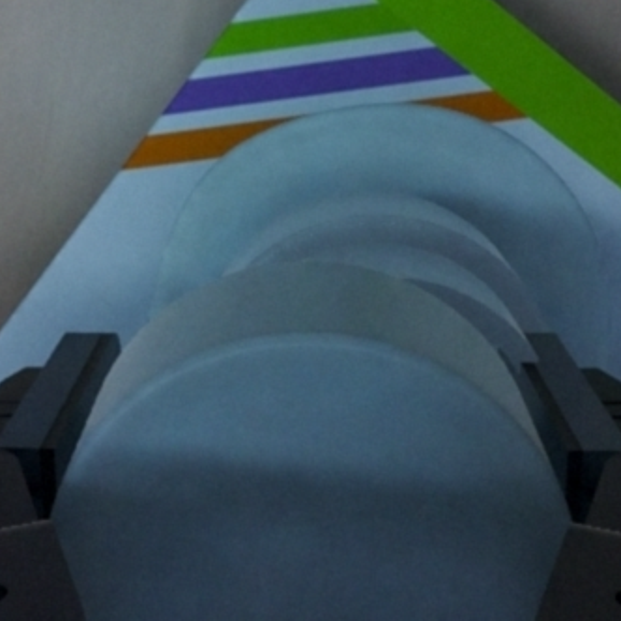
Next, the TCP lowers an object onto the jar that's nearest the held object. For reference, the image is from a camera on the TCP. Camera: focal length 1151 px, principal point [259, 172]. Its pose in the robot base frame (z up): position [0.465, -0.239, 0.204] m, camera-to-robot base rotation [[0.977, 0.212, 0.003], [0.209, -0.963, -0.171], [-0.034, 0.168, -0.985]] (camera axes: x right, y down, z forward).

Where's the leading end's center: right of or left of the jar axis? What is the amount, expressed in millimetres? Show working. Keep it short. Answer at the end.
Leading end at [308, 474], jar at [384, 447]
Gap along the axis ≈ 7.4 mm
Pushed straight on, it lands at [308, 449]
Its miss has a component of 76.5 px left
Scale that way ≈ 8.03 px/mm
Offset = 76.5 / 8.03 = 9.5 mm
Final answer: 9.5 mm left
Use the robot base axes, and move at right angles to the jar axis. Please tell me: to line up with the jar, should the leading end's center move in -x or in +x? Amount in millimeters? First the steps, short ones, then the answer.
Move right ≈ 9.5 mm, along [0.95, 0.31, 0.00]
Move away from the camera ≈ 0.7 mm, along [0.31, -0.95, 0.00]
x: 9.5 × 0.95 + 0.7 × 0.31 = 9.2 mm
Final answer: 9.2 mm +x
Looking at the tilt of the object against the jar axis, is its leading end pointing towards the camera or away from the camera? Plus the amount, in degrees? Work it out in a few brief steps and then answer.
Leading end at [308, 474]
20 mm back along its center line: [308, 570]
If it were straight, that would be at [310, 558]
The difference has a component of 12.1 px away from the camera
At about 9.16 px/mm, that's 12.1 / 9.16 = 1.3 mm
Its rear end leans asin(1.3 / 20) = 4° that way, so its leading end points towards the camera
Final answer: 4° towards
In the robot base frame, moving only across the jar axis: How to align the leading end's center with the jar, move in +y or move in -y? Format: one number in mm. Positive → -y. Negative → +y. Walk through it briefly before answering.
Move right ≈ 9.5 mm, along [0.95, 0.31, 0.00]
Move away from the camera ≈ 0.7 mm, along [0.31, -0.95, 0.00]
y: 9.5 × 0.31 + 0.7 × -0.95 = 2.3 mm
Final answer: -2.3
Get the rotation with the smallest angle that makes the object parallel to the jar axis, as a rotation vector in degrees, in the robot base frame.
[-4, 0, 0]
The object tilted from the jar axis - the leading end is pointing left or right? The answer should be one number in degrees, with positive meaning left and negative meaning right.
-1
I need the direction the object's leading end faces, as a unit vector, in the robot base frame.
[-0.01, 0.07, -1.00]
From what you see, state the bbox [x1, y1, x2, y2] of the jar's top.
[208, 278, 563, 609]
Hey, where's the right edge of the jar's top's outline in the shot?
[564, 432]
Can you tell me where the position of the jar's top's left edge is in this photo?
[207, 463]
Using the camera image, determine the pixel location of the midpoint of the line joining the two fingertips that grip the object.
[308, 408]
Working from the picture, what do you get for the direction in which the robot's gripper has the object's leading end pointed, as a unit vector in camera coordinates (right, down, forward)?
[0.04, -0.23, 0.97]
